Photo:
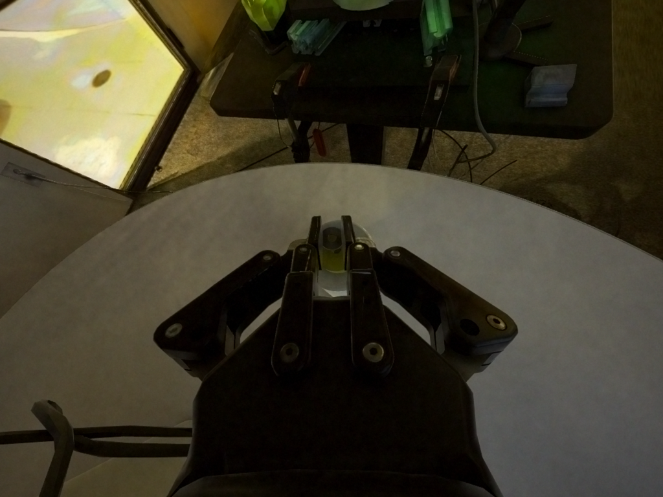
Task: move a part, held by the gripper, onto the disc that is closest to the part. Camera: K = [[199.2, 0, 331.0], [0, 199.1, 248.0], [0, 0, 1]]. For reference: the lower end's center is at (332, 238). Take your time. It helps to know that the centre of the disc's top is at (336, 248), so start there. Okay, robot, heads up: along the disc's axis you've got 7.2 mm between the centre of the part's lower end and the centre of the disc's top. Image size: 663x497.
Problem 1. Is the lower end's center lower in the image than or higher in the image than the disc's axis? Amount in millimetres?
Higher, 6 mm
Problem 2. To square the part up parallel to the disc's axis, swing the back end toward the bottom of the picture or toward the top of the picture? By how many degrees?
Hard to tell from this view: somewhere between 18.0° up and 15.0° down. A closer look or another angle would help.
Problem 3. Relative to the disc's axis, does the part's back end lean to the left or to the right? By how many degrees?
Can't tell exactly from this view: somewhere between 1.0° left and 31.0° right. I'd look again from closer, or from another side.
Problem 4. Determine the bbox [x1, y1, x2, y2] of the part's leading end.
[319, 228, 344, 250]
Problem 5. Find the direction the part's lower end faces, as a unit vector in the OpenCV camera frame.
[0.02, 0.34, 0.94]
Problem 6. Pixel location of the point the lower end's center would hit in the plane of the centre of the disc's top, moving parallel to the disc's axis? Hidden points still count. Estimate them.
(333, 241)
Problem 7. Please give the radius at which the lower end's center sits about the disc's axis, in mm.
7 mm
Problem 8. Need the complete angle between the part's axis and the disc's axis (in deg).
11.5°
